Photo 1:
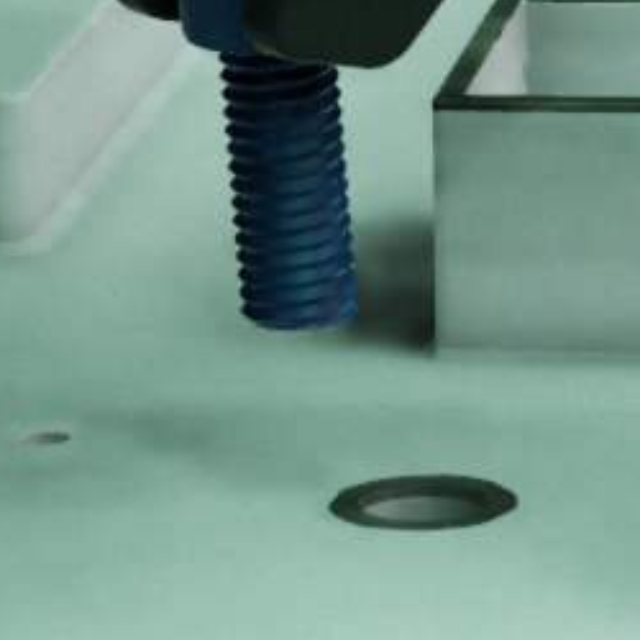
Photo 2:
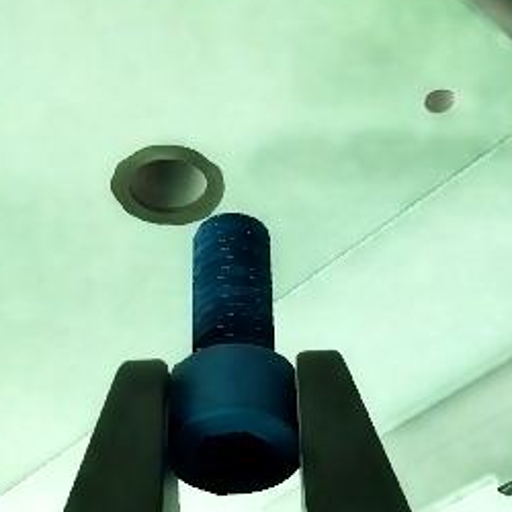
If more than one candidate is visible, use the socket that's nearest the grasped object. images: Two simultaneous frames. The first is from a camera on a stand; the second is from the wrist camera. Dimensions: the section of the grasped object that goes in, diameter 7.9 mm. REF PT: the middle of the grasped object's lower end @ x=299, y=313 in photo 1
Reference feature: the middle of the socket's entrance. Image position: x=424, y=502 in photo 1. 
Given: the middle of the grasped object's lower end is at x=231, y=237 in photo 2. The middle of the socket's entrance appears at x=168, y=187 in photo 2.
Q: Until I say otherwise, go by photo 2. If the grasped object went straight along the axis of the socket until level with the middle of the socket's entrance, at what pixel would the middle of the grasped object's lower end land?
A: x=228, y=151
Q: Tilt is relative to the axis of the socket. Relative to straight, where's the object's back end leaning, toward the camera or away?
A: It's leaning toward the camera.
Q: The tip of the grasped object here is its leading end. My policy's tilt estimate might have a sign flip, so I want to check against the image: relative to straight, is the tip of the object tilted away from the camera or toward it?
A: The tip is tilted away from the camera.
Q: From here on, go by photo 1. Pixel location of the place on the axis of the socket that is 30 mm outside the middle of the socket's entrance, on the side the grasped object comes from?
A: x=416, y=68
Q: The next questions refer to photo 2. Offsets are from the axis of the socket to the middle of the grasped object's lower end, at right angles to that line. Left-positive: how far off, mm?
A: -7 mm
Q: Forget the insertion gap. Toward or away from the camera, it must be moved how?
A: Away from the camera
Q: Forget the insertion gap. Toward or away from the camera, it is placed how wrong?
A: Too much toward the camera
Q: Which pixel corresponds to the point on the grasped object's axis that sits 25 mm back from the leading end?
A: x=235, y=430
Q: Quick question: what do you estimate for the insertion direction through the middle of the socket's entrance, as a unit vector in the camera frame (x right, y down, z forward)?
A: [-0.09, -0.76, 0.65]
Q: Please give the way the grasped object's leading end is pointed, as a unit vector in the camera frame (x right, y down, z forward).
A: [-0.07, -0.70, 0.71]
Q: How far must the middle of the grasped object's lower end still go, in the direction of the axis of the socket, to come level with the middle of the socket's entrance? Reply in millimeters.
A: 13 mm
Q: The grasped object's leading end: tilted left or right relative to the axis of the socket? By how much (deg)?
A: right, 1°
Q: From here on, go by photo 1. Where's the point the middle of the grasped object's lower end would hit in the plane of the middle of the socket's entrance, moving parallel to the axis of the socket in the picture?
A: x=303, y=493
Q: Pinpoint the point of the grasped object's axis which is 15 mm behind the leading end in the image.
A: x=281, y=100
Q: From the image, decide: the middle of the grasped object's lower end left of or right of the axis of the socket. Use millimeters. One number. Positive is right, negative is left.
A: -8
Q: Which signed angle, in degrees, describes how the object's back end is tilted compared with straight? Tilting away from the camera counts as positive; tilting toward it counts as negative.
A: -4°
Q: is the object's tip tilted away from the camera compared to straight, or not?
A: yes
